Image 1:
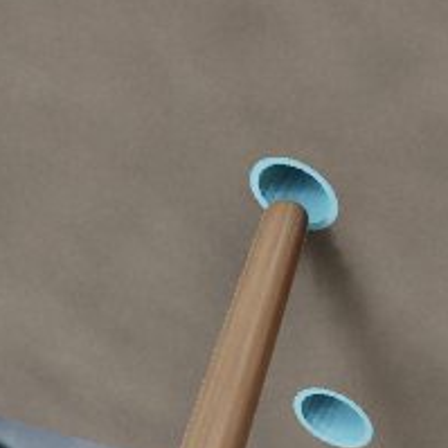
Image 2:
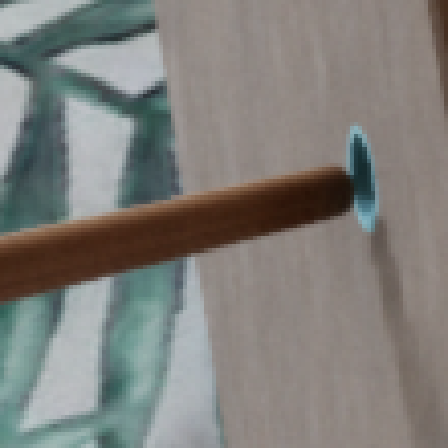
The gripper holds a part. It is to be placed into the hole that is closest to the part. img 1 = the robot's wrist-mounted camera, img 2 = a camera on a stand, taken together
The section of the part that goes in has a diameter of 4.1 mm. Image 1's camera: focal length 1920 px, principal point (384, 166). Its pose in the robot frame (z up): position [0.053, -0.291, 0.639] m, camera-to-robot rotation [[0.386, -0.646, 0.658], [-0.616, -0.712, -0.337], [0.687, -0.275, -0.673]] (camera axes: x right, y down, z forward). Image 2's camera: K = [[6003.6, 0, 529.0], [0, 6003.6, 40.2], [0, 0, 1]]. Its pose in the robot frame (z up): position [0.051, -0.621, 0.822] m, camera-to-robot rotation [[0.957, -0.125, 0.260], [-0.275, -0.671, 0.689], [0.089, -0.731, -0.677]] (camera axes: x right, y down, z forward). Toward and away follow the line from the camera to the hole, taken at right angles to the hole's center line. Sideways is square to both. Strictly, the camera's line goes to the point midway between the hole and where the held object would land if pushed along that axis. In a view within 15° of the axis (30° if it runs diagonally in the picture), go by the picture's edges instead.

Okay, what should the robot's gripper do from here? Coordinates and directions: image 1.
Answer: Swing the part's rear end 12° left, pivoting on its leading end. Then push it straight in.
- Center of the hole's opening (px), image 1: (293, 194)
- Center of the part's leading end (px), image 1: (290, 207)
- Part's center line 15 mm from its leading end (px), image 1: (239, 366)
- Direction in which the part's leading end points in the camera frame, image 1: [0.21, -0.75, 0.62]
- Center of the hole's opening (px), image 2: (362, 178)
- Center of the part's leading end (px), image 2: (349, 187)
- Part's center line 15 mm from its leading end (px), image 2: (152, 234)
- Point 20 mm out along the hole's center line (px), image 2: (80, 216)
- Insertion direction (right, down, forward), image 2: [0.96, -0.12, 0.26]
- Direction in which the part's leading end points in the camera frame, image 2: [0.88, -0.20, 0.43]
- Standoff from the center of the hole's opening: 1.1 mm
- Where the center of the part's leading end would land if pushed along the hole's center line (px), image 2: (363, 185)
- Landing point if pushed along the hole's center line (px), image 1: (295, 198)
